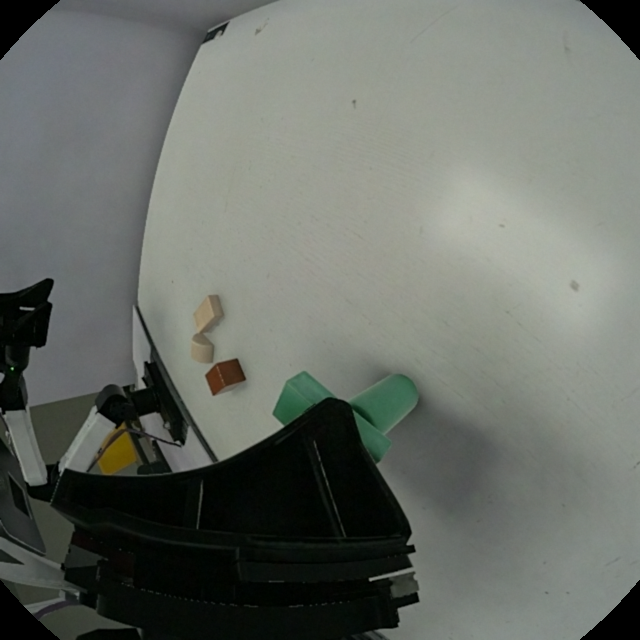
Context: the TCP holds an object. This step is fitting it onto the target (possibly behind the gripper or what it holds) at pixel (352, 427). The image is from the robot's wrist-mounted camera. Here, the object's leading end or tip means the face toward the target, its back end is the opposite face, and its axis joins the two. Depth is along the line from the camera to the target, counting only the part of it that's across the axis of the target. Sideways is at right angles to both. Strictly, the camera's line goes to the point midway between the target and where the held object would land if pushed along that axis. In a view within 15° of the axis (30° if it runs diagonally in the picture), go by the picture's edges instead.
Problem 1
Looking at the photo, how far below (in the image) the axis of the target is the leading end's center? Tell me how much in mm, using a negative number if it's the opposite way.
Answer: -8.1

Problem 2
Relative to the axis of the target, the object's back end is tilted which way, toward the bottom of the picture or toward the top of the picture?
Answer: down

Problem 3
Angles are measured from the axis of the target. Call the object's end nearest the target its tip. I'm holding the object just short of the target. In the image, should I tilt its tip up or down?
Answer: Down
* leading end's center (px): [336, 421]
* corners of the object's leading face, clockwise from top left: [305, 368], [394, 441], [366, 468], [288, 402]
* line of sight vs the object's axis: 46°
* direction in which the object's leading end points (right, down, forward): [0.57, -0.24, 0.79]
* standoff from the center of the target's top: 9.5 mm
